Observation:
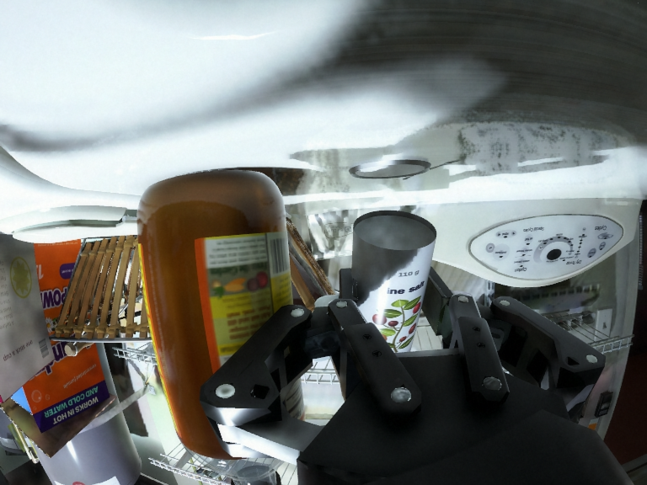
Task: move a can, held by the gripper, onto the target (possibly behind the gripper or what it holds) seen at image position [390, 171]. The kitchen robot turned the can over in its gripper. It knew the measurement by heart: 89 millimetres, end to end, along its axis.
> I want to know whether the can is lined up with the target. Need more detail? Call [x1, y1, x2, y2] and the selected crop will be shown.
[190, 110, 510, 430]
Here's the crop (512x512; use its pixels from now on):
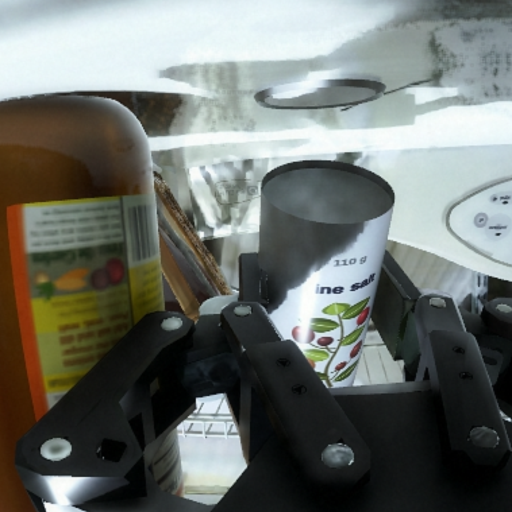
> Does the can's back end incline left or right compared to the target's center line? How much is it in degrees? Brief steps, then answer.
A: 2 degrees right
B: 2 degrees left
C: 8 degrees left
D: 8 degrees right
Leading end at (328, 187)
50 mm back along its center line: (312, 313)
If it were straight, that would be at (334, 349)
The difference has a component of 22.0 px left
At about 3.0 px/mm, that's 22.0 / 3.0 = 7.3 mm
Its back end leans asin(7.3 / 50) = 8° that way, so its leading end points right
Final answer: C
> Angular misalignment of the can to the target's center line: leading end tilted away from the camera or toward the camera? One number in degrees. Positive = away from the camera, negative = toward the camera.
-27
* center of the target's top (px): (320, 98)
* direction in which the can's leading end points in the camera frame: [-0.02, -0.86, -0.51]
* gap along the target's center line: 27.1 mm
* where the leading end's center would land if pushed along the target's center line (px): (321, 98)
